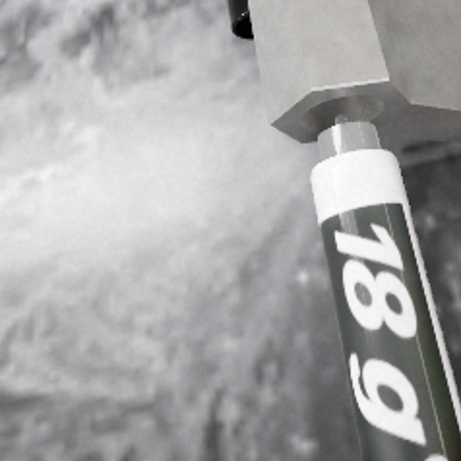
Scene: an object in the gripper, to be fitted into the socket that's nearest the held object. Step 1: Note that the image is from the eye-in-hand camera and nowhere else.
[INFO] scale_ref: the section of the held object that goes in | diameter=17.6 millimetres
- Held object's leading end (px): (341, 114)
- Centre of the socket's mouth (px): (342, 114)
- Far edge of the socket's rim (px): (345, 130)
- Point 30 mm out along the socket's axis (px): (374, 255)
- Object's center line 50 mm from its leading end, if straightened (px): (404, 382)
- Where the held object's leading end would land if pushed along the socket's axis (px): (340, 106)
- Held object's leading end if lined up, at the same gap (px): (344, 122)

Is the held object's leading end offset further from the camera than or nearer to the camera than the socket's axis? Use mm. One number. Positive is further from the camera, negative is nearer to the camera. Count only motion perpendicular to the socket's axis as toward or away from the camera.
-5

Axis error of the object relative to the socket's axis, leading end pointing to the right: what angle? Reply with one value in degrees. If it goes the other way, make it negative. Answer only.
0

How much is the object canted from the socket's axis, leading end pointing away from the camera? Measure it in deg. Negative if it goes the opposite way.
0
